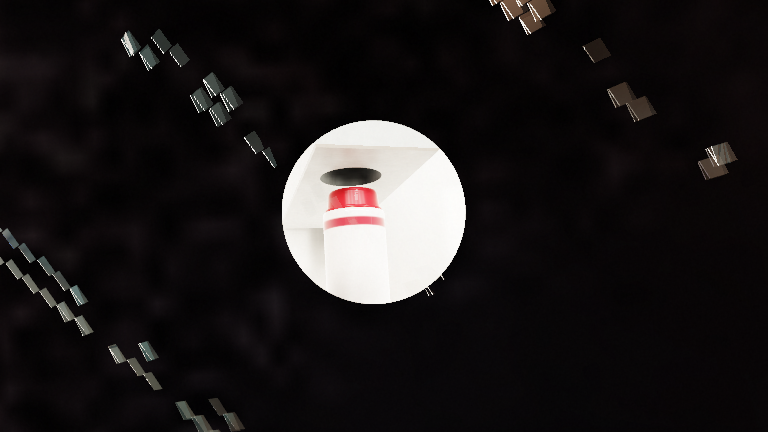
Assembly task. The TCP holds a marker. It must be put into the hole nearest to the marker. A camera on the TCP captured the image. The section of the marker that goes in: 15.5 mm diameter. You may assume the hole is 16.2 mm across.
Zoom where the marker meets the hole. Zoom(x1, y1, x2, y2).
zoom(280, 110, 470, 300)
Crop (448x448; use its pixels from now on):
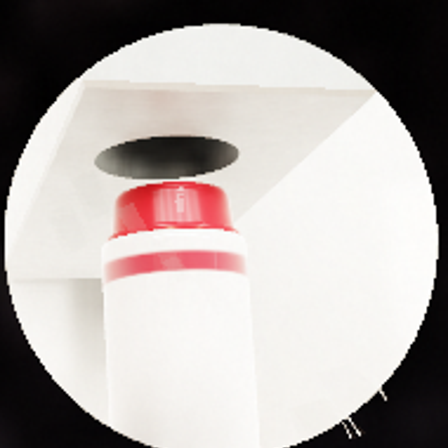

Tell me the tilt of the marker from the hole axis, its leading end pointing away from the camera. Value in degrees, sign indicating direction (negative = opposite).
-1.2

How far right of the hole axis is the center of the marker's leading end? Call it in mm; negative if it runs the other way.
0.2

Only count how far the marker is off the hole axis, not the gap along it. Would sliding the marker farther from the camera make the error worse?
No

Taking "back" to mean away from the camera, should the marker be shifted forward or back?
back

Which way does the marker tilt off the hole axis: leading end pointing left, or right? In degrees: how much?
Right, 0.5°

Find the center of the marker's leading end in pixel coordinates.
(171, 193)

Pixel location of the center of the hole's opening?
(167, 159)

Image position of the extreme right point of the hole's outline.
(239, 154)

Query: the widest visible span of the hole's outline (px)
145 px

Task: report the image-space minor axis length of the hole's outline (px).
44 px

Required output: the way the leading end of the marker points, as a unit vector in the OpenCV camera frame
[-0.07, -0.98, 0.20]

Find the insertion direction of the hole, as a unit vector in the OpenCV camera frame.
[-0.08, -0.97, 0.22]

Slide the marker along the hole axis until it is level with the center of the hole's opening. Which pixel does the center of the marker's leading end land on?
(168, 149)

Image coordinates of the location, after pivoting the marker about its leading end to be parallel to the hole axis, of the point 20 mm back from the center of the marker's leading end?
(183, 378)

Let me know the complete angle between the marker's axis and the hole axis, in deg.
1.3°
